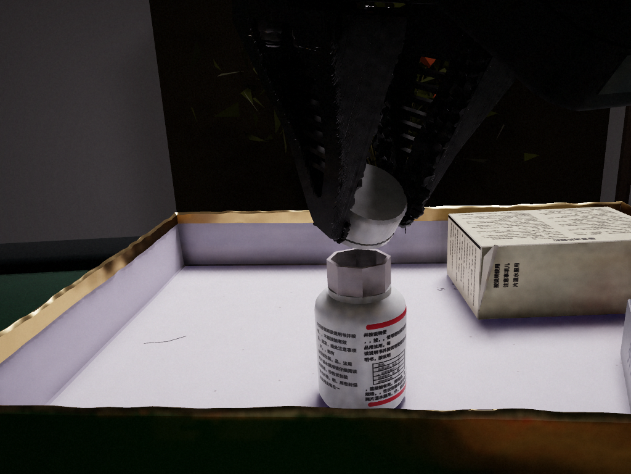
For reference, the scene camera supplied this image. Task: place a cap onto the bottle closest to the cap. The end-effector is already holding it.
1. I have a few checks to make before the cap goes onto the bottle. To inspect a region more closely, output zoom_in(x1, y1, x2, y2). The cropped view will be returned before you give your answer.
zoom_in(290, 180, 420, 310)
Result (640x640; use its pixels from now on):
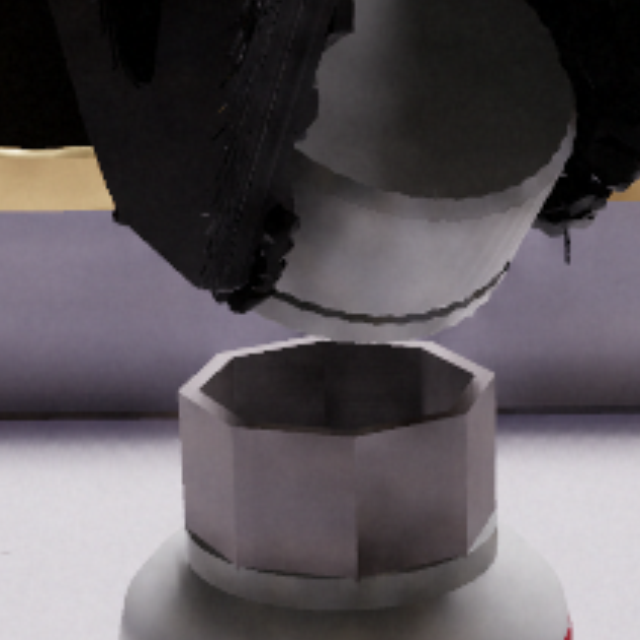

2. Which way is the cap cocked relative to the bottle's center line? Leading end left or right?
Left

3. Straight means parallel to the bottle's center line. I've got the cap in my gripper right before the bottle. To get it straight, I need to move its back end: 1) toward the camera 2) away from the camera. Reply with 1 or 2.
2

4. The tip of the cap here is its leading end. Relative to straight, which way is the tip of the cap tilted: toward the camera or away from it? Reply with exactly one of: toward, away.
away

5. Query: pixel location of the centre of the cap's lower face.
(323, 188)

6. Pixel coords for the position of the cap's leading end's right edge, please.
(508, 226)

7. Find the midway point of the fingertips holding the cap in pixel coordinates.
(361, 231)

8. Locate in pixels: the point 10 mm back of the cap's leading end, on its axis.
(368, 100)

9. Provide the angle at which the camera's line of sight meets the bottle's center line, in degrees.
71

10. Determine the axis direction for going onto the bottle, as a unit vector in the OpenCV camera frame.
[0.05, 0.96, 0.28]

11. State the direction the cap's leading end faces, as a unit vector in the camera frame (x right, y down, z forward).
[-0.26, 0.61, 0.75]

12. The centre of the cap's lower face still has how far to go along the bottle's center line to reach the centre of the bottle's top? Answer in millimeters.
15.5 mm

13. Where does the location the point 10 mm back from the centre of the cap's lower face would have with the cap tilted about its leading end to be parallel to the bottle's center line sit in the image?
(320, 58)

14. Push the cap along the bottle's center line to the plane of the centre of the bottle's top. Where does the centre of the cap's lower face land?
(329, 382)

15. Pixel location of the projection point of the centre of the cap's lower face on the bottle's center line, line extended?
(331, 188)
